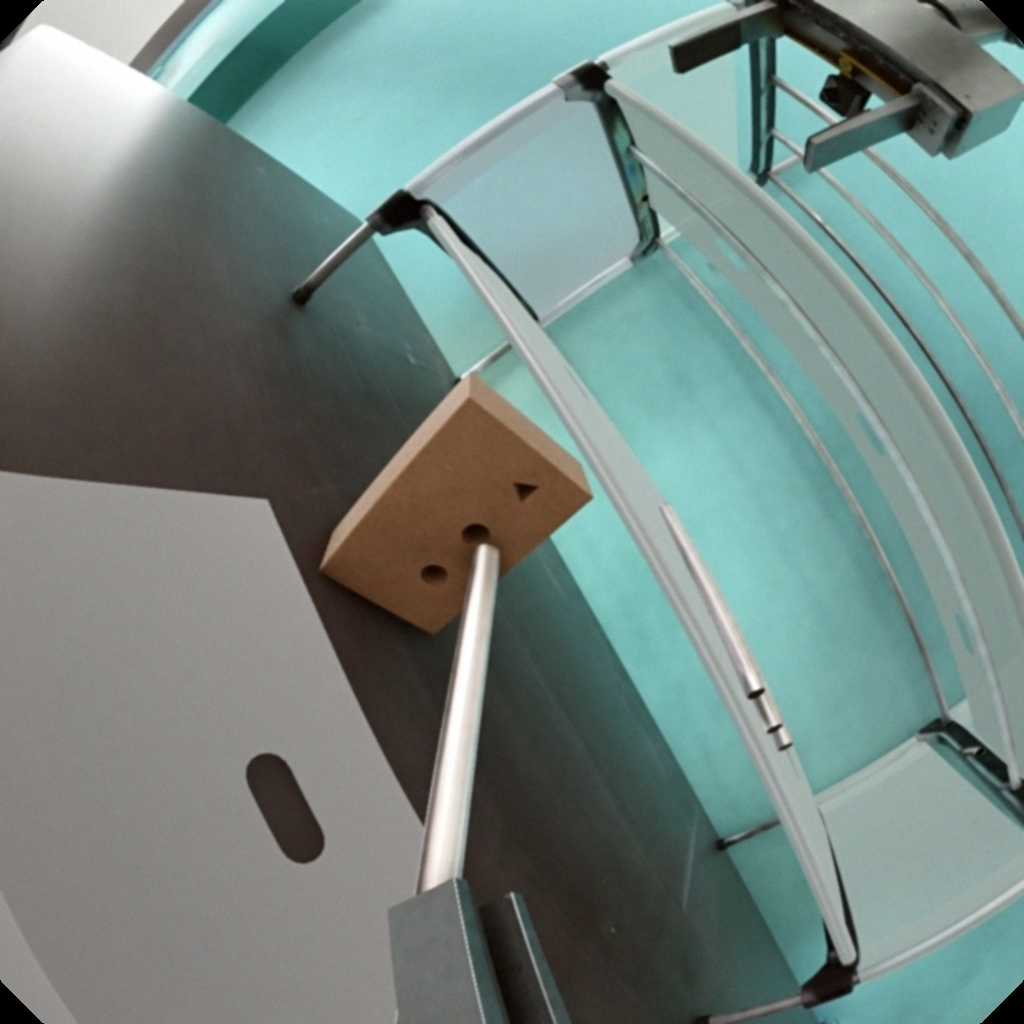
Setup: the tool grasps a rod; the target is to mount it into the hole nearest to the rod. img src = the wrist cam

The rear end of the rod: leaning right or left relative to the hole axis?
left
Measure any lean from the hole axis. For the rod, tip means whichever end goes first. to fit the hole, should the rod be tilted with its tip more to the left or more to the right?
left
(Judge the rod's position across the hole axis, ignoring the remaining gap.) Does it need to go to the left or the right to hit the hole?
left
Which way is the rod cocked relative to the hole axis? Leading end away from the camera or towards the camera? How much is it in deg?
0°
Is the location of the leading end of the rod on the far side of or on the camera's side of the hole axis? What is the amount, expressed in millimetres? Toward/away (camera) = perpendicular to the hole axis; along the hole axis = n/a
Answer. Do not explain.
far side, 7.7 mm
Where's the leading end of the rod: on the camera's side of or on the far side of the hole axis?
far side
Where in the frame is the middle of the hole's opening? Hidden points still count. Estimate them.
(476, 535)
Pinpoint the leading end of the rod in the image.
(487, 554)
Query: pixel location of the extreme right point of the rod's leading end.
(500, 555)
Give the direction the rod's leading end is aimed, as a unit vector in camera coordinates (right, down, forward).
[0.06, -0.58, 0.81]
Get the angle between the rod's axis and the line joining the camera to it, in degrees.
41°
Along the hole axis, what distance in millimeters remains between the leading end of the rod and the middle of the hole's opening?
3.5 mm
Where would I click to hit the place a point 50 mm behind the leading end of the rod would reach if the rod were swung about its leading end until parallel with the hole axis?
(490, 645)
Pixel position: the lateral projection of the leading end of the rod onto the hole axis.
(476, 540)
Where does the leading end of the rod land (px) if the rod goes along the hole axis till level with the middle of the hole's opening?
(486, 549)
